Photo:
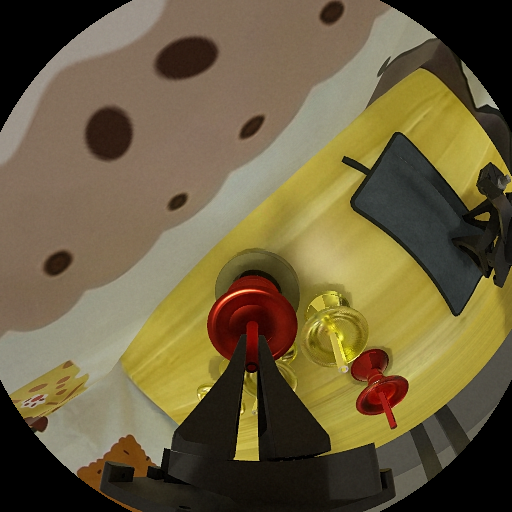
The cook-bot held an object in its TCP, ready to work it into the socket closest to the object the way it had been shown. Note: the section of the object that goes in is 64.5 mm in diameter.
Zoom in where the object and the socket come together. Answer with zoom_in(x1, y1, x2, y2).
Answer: zoom_in(130, 210, 340, 420)
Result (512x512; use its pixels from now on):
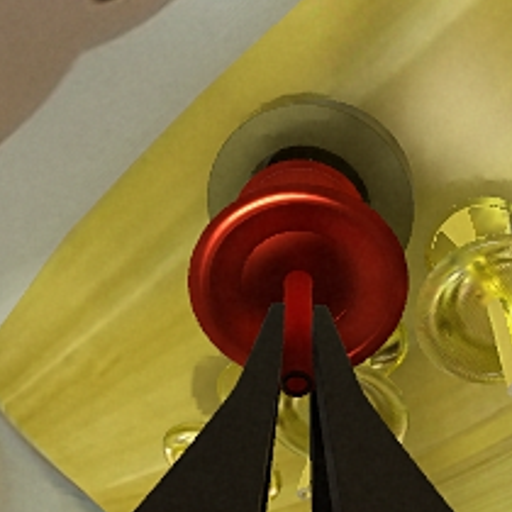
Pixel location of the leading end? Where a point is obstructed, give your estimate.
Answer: x=299, y=225
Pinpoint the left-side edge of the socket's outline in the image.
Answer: x=242, y=206
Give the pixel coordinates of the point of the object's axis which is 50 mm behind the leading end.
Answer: x=298, y=264
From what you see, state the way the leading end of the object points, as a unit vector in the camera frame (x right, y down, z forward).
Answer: [-0.01, -0.06, 1.00]
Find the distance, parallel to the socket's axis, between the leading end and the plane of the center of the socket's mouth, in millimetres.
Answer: Unclear at this size: roughly 0 to 17 mm. A closer look would help.
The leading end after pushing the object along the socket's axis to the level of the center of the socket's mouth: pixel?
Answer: x=305, y=217
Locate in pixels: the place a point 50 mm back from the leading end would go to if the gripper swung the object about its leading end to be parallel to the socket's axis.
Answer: x=266, y=265
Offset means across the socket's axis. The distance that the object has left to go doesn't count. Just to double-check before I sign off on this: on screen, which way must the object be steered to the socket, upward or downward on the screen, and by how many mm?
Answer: Upward, 3.6 mm
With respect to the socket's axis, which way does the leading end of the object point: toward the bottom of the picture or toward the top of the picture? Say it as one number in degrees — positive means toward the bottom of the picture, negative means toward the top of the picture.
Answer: 1
